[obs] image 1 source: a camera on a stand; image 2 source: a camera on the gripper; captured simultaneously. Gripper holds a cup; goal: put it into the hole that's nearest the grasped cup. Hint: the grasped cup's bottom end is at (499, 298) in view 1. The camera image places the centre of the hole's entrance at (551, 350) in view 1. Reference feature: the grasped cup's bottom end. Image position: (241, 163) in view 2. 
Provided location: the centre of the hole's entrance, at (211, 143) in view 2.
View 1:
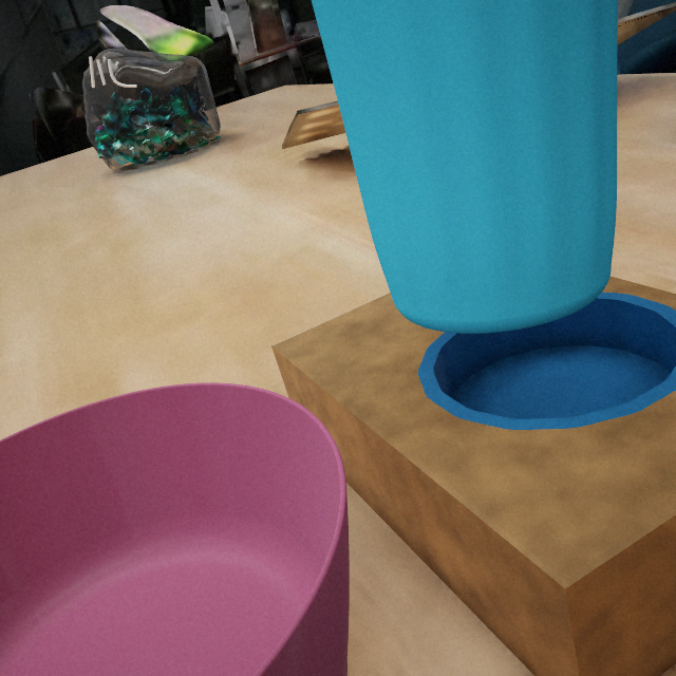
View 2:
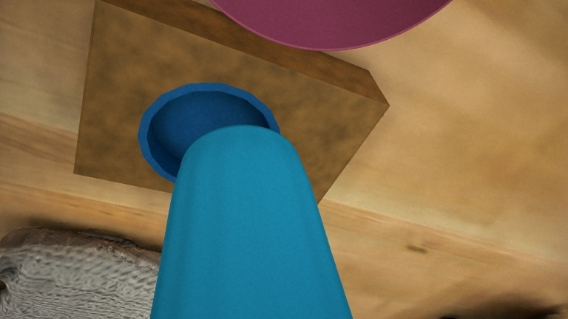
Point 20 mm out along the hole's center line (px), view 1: (540, 278)
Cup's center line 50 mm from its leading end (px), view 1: (474, 97)
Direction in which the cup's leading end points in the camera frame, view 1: [0.20, 0.92, 0.35]
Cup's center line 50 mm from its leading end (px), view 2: (247, 260)
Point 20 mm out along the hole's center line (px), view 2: (210, 172)
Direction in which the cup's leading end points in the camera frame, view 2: [-0.13, -0.73, 0.67]
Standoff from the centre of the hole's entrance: 12.4 mm
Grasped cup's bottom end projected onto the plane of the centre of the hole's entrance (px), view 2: (240, 146)
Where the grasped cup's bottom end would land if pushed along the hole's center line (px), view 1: (506, 339)
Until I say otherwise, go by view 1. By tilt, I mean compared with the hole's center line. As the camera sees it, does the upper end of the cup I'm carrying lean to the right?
Yes
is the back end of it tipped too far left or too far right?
right
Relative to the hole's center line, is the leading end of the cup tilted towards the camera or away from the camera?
Towards
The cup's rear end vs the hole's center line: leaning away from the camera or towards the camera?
Away
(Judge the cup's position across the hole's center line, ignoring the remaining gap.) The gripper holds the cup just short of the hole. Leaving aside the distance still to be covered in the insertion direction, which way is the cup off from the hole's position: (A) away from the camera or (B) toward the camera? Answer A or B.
A
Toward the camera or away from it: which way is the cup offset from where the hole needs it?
Away
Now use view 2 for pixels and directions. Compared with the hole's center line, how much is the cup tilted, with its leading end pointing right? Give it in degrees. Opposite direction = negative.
-1
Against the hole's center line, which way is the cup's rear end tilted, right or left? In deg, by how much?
Right, 1°
